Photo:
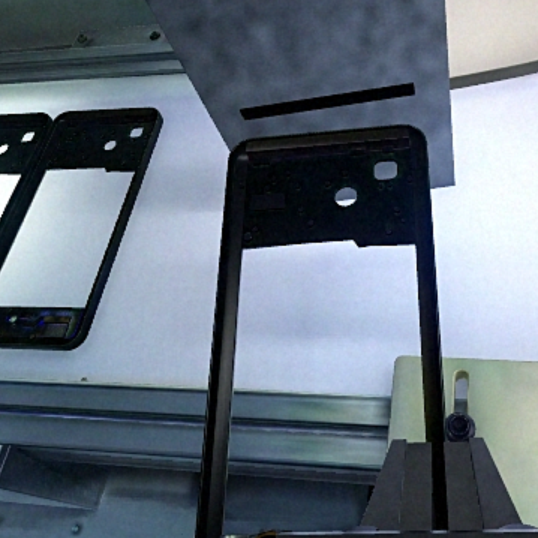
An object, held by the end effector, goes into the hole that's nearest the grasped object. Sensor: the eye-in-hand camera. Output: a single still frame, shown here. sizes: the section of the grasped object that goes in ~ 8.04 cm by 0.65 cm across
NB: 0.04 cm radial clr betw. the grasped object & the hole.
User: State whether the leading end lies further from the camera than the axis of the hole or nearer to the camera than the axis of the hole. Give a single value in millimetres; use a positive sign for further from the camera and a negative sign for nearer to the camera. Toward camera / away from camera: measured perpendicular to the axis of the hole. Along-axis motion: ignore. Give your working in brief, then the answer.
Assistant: Leading end at (327, 134), hole at (326, 102)
Gap along the axis ≈ 34.6 mm
Pushed straight in, it lands at (326, 75)
Its miss has a component of 26.8 px nearer to the camera
Scale that way ≈ 1.72 px/mm
Offset = 26.8 / 1.72 = 15.6 mm
So: -15.6
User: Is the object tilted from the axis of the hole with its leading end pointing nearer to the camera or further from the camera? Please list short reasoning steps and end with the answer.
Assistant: Leading end at (327, 134)
50 mm back along its center line: (326, 246)
If it were straight, that would be at (328, 238)
The difference has a component of 9.6 px further from the camera
At about 1.46 px/mm, that's 9.6 / 1.46 = 6.6 mm
Its rear end leans asin(6.6 / 50) = 8° that way, so its leading end points nearer to the camera
So: Nearer
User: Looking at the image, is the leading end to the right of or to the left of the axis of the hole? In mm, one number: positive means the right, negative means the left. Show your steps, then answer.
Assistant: Leading end at (327, 134), hole at (326, 102)
Gap along the axis ≈ 34.6 mm
Pushed straight in, it lands at (326, 75)
Its miss has a component of 0.4 px to the right
Scale that way ≈ 2.24 px/mm
Offset = 0.4 / 2.24 = 0.2 mm
So: +0.2
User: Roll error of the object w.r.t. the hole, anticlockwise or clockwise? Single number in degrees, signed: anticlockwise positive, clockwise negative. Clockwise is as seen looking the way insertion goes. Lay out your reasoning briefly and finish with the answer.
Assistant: Across its leading end, its midline runs from (243, 142) to (414, 126)
Matched to the hole, that would run from (243, 144) to (413, 125)
So it's rolled about 2° clockwise
So: -2
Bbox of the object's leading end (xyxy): [240, 121, 414, 147]
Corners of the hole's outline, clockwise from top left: (238, 109), (413, 82), (415, 94), (244, 120)
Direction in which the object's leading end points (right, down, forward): [-0.02, -0.93, 0.38]
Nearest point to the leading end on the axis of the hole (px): (327, 160)
